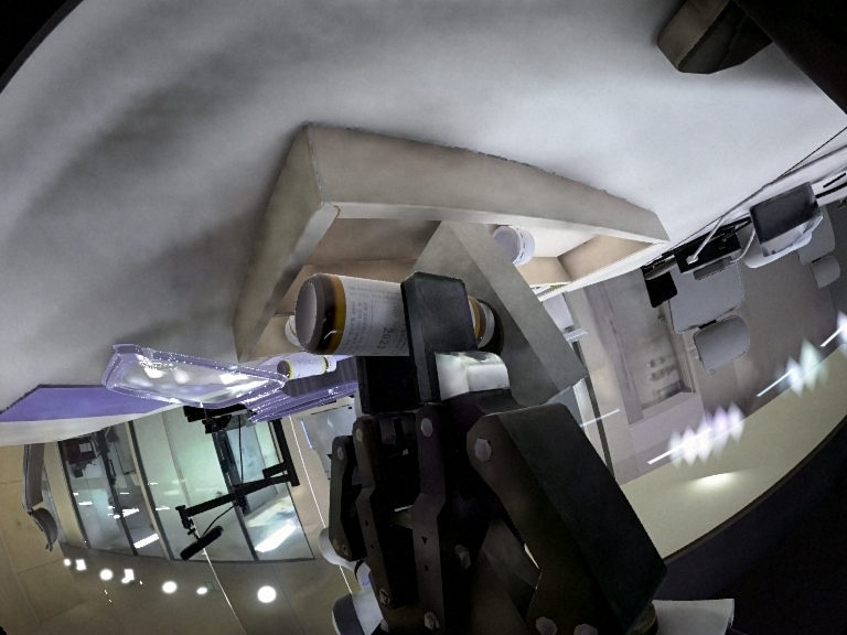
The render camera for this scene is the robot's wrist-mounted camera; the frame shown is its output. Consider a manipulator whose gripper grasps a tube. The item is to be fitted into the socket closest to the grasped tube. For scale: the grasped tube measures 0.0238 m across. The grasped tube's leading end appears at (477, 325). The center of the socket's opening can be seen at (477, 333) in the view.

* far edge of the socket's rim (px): (458, 337)
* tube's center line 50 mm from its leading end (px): (367, 317)
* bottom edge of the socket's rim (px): (483, 361)
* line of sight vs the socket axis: 44 deg
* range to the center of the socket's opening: 15.3 cm
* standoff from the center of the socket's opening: 5.4 mm
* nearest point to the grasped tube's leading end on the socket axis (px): (468, 335)
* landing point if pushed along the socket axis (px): (486, 323)
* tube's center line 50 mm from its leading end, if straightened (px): (368, 347)
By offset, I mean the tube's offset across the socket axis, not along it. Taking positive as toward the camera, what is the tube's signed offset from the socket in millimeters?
+6.1 mm
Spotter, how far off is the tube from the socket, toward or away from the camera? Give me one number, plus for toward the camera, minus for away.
+6.1 mm
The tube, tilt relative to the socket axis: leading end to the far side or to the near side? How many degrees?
far side, 2 deg
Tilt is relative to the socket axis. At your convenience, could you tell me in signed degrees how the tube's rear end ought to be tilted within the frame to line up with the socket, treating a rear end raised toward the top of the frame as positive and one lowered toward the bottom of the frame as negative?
-11°
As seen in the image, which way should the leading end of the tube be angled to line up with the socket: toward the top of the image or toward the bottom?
top
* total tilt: 11 deg
